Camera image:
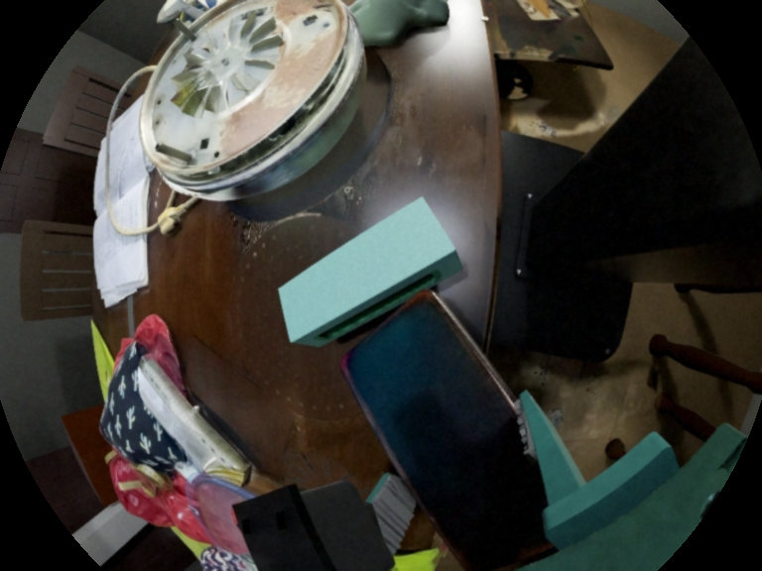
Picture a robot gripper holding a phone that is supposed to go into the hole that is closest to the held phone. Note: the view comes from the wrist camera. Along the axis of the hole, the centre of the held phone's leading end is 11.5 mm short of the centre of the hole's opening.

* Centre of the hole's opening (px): (375,309)
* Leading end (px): (381,325)
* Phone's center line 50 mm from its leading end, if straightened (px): (414,408)
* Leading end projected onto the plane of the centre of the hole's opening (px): (374,308)
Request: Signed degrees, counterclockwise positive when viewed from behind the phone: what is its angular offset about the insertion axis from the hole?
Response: +7.3
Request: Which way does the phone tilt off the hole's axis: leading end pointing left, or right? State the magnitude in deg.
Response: Left, 9.0°
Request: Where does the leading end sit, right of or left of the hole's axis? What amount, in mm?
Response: Left, 0.5 mm
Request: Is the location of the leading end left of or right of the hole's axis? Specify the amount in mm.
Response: Left, 0.5 mm
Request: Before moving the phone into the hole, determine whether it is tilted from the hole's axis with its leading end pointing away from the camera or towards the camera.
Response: Away
